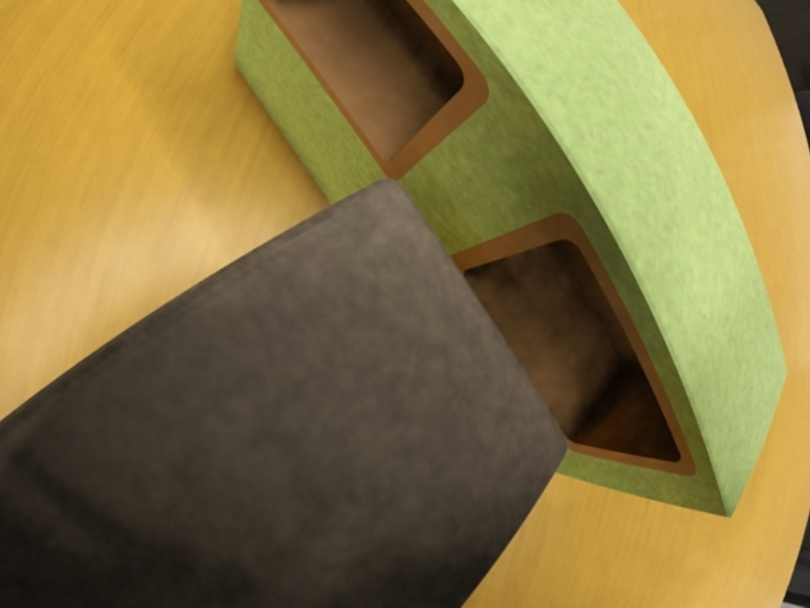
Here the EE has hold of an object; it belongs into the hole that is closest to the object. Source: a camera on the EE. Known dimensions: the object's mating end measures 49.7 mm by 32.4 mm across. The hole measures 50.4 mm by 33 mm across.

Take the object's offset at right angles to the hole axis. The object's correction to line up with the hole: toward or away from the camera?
Away
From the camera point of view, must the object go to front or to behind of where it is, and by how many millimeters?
To behind, 6 mm
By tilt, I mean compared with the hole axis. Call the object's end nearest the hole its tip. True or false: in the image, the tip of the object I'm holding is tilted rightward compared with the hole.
False
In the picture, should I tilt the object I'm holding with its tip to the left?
No
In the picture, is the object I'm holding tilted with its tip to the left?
Yes
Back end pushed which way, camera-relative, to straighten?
Away from the camera.
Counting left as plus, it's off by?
22 mm
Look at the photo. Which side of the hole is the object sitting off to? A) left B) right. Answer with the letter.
A
